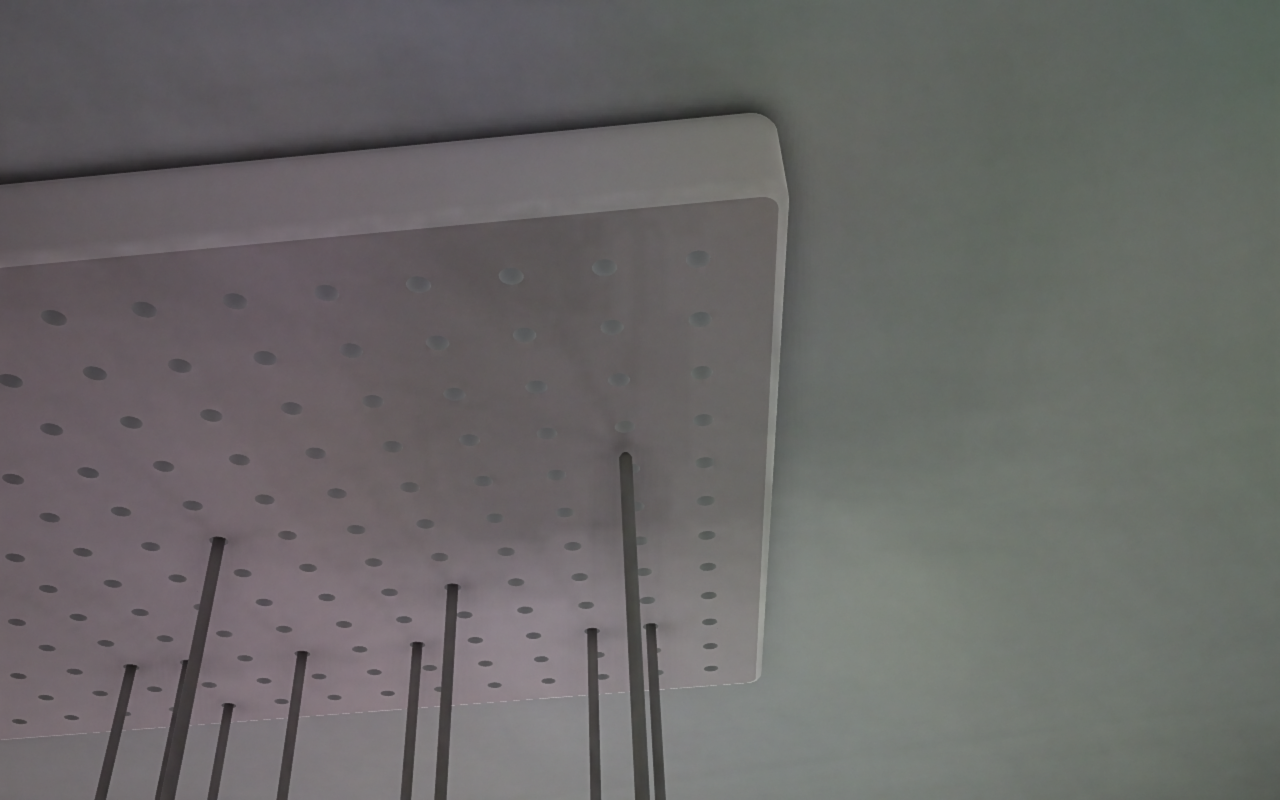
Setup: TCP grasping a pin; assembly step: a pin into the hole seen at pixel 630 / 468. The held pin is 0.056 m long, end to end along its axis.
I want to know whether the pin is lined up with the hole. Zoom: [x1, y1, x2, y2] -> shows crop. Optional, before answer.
[440, 400, 740, 700]
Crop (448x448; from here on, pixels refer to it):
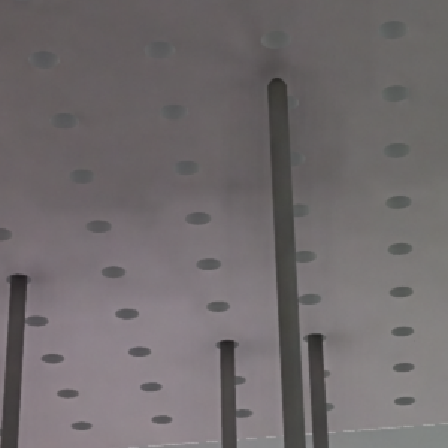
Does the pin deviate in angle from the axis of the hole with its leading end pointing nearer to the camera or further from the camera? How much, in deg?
Nearer, 10 deg
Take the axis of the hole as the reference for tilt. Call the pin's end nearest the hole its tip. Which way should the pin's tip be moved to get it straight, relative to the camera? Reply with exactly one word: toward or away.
away
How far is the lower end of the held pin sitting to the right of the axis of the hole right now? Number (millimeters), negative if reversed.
-0.5
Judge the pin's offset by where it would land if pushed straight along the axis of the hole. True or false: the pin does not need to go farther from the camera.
False
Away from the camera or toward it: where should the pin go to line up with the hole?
Away from it
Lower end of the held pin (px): [276, 79]
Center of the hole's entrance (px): [284, 102]
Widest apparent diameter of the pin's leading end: 20 px
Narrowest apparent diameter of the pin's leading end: 8 px
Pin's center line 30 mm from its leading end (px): [294, 428]
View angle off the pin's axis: 66 deg
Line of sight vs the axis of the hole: 57 deg
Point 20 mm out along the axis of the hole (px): [293, 307]
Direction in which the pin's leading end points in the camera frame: [-0.05, -0.89, 0.45]
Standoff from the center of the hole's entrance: 0.9 mm
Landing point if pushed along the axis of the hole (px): [276, 71]
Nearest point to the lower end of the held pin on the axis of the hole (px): [284, 110]
